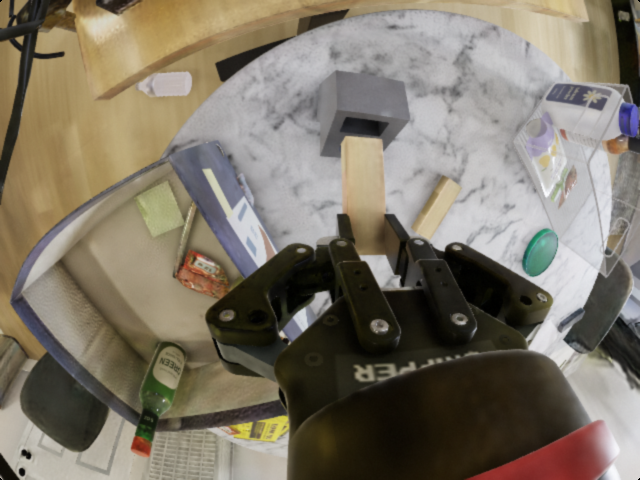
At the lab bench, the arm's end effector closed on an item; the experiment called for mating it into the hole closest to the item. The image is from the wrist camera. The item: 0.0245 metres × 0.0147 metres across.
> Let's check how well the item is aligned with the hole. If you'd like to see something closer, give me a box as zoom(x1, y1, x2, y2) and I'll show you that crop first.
zoom(220, 70, 440, 290)
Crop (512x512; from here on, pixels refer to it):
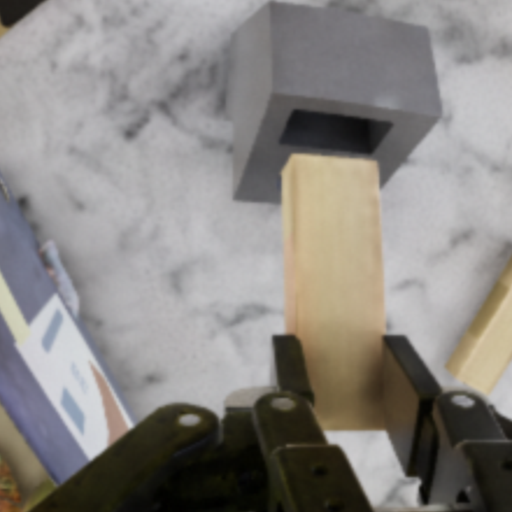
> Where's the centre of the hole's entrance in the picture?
(335, 133)
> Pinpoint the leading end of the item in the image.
(328, 165)
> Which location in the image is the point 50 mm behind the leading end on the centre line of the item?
(334, 340)
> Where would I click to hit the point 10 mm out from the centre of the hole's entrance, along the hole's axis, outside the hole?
(337, 162)
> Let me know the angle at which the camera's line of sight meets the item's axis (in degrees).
68°
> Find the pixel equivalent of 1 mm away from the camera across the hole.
1.8
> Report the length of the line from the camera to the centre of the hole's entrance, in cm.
19.0 cm
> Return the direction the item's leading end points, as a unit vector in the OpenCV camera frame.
[-0.01, -1.00, 0.02]
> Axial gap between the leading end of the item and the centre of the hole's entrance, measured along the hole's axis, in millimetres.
11 mm
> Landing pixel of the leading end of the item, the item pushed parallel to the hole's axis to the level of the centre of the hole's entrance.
(326, 132)
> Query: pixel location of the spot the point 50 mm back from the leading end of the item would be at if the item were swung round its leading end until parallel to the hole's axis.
(336, 337)
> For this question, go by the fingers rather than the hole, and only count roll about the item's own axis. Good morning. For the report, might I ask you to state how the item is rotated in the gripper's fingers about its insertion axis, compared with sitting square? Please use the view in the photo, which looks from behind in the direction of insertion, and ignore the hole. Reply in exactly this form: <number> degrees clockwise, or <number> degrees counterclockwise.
7 degrees clockwise
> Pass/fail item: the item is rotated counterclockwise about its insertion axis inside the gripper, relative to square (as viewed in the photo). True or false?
False
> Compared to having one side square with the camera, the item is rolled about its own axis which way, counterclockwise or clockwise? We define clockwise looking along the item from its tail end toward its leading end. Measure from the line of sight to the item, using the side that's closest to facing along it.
Clockwise
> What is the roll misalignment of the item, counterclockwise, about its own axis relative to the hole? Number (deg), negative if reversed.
1
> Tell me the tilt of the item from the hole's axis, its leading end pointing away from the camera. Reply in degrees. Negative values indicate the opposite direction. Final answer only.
-7
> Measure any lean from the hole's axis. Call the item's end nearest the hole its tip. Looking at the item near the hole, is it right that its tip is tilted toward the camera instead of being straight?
Yes
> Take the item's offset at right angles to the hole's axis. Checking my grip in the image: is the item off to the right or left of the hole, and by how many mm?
Left, 2 mm
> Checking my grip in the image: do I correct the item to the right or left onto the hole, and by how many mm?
Right, 2 mm
